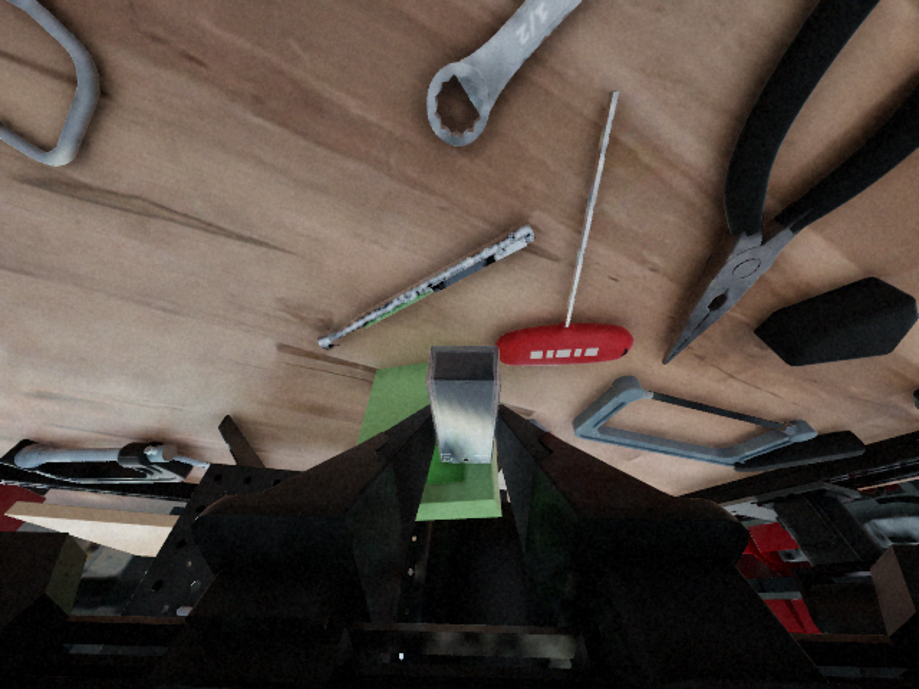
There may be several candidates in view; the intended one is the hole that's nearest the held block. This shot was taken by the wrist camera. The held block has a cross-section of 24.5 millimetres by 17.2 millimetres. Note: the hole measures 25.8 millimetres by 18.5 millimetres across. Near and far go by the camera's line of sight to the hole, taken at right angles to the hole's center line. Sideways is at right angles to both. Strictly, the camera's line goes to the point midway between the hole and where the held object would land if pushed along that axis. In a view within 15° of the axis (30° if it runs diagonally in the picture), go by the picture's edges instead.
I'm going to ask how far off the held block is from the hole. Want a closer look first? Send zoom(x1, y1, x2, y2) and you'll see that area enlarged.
zoom(390, 320, 590, 520)
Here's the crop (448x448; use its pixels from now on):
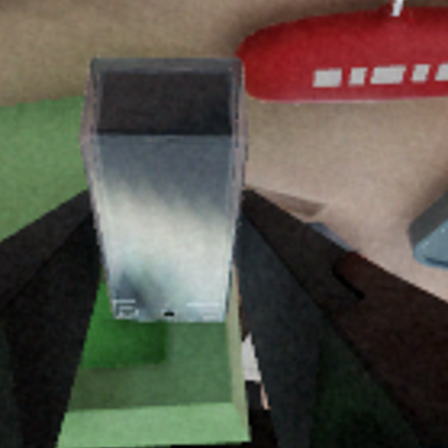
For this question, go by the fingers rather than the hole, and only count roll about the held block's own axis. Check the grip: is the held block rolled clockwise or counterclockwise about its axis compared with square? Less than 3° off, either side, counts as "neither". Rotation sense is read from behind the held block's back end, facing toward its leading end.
neither
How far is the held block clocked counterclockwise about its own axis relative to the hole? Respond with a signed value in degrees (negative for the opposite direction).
-2
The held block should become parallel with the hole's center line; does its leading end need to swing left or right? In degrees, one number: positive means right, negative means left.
10
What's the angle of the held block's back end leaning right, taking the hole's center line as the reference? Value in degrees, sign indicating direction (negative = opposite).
10
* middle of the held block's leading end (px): (170, 283)
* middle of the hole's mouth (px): (111, 322)
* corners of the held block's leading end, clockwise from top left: (118, 247), (223, 249), (227, 323), (112, 320)
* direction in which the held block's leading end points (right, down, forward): [0.03, 0.71, 0.71]
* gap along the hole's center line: 2.6 mm
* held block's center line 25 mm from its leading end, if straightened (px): (145, 230)
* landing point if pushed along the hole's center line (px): (172, 288)
